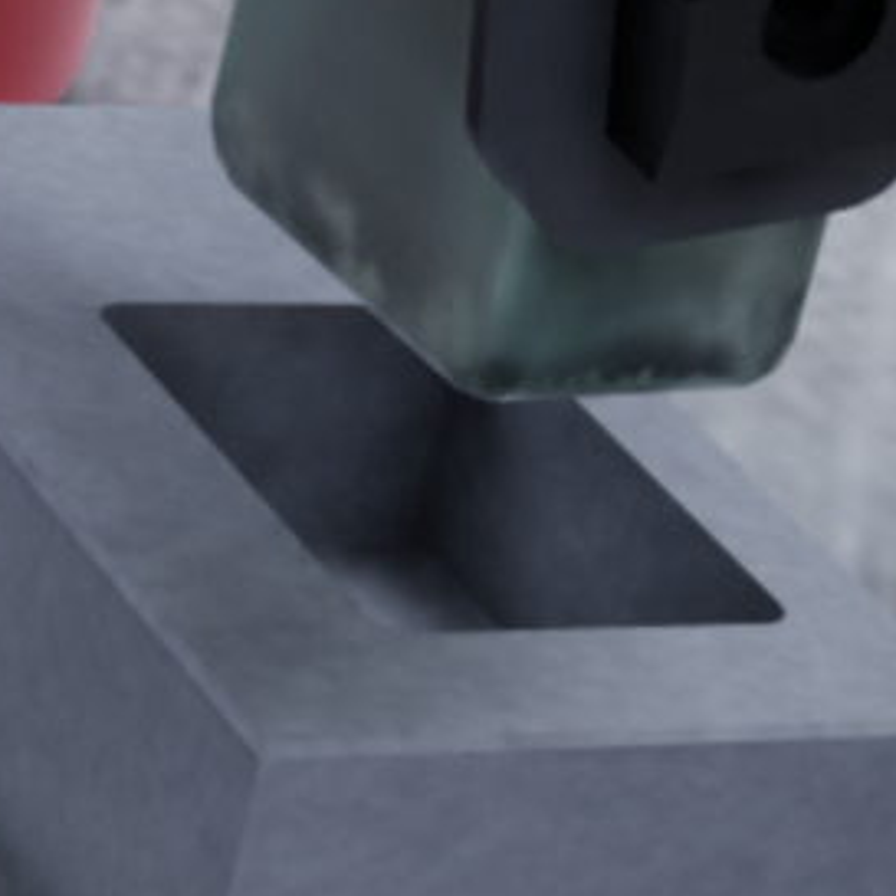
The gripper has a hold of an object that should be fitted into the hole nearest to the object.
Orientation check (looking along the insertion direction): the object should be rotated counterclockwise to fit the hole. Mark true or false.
False
